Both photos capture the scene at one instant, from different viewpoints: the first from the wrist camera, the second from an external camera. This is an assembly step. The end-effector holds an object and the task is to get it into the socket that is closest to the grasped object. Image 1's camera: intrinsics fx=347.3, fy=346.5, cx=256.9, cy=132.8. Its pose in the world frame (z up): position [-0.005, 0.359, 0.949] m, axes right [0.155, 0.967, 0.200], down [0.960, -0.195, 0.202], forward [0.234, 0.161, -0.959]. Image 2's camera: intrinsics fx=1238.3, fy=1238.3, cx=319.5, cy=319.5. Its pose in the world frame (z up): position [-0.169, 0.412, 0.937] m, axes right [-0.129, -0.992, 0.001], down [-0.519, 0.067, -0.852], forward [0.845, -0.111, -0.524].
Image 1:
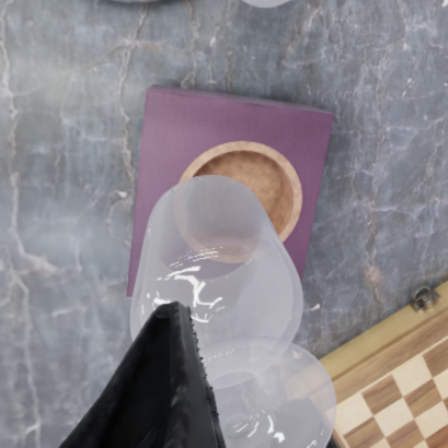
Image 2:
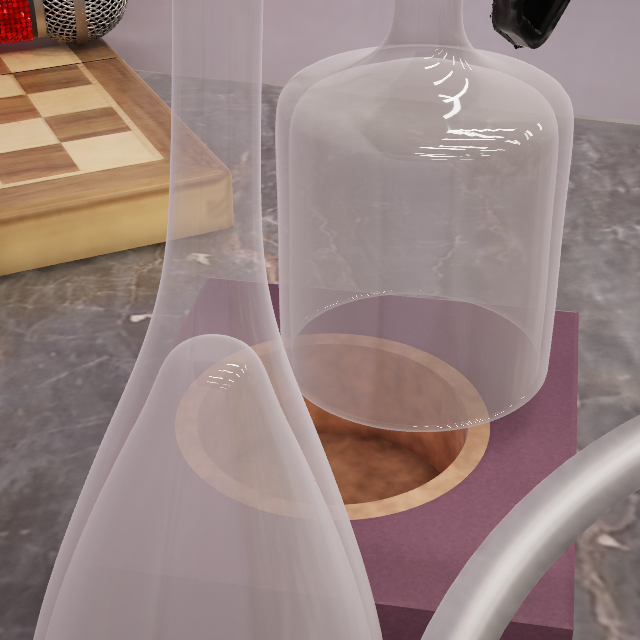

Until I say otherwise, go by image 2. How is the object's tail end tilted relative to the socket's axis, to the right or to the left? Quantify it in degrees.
left, 0.4°
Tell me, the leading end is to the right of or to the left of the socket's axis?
right
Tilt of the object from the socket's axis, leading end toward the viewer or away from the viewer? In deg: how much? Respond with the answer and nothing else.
toward, 1.0°
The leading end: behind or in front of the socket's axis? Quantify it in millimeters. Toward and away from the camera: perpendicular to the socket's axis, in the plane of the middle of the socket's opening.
behind, 8.8 mm
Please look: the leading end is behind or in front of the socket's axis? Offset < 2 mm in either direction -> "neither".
behind
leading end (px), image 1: [208, 230]
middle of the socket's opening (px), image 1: [240, 204]
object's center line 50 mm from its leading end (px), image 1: [216, 285]
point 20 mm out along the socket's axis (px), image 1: [245, 218]
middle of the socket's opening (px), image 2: [332, 416]
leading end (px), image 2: [413, 356]
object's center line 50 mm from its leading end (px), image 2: [421, 176]
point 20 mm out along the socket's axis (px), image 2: [332, 351]
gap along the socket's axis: 13.6 mm
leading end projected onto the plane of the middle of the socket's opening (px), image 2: [411, 399]
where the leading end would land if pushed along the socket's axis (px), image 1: [207, 219]
